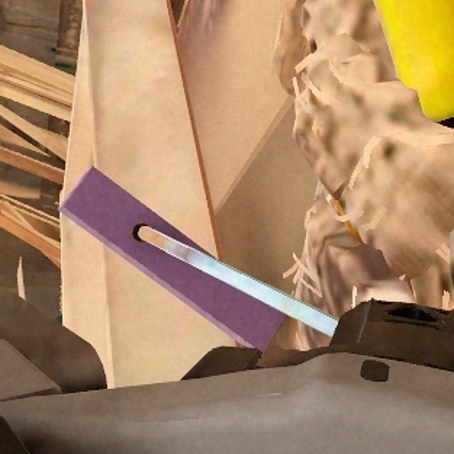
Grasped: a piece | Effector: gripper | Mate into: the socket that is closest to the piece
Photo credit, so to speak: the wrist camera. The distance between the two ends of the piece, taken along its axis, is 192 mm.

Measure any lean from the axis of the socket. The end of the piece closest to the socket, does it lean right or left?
It leans left.
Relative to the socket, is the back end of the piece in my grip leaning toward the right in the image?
Yes
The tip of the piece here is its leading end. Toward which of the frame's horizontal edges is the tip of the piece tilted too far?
Toward the top edge
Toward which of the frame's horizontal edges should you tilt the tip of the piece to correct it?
Toward the bottom edge
